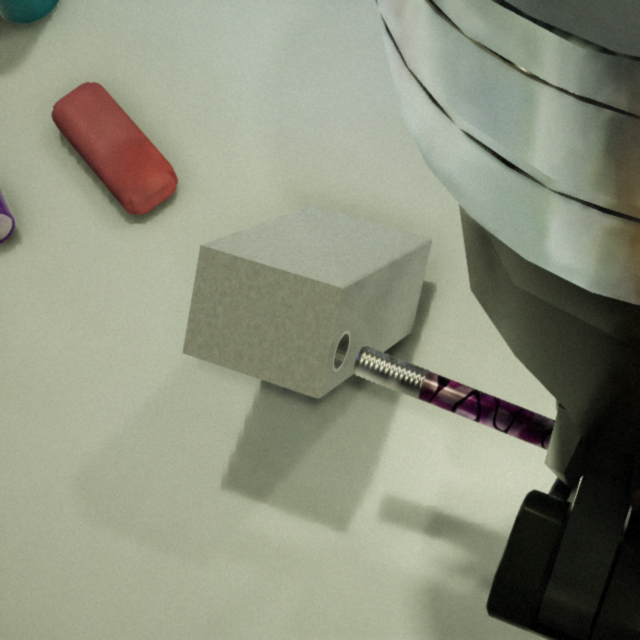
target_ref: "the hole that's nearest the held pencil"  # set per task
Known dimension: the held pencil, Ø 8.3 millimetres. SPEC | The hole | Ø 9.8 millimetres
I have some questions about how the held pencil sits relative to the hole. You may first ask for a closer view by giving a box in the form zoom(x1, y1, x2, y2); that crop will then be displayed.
zoom(270, 250, 450, 430)
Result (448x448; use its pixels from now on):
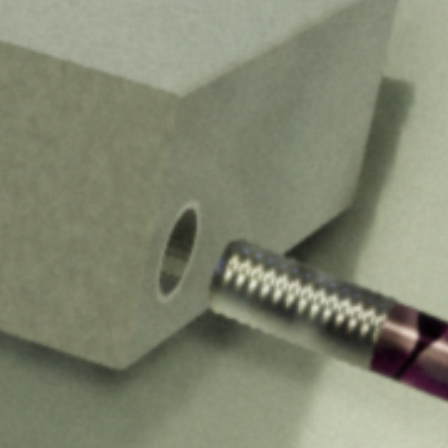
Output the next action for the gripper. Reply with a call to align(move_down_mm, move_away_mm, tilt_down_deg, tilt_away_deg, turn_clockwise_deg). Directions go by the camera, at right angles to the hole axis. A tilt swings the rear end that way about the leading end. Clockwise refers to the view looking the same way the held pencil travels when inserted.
align(-0.7, 5.0, -4, -7, 0)
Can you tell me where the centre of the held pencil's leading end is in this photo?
(219, 272)
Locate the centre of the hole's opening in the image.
(178, 251)
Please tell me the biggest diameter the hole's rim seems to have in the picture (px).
91 px
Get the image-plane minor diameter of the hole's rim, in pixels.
26 px
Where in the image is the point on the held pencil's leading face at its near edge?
(213, 270)
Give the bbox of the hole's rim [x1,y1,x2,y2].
[159, 208, 196, 295]
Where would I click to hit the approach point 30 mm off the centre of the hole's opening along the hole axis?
(438, 335)
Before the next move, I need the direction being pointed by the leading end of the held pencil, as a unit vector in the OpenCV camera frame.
[-0.91, -0.36, 0.20]
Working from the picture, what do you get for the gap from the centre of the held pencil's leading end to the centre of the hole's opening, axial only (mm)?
6.6 mm
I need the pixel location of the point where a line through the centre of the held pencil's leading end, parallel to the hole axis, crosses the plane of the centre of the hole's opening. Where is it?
(163, 254)
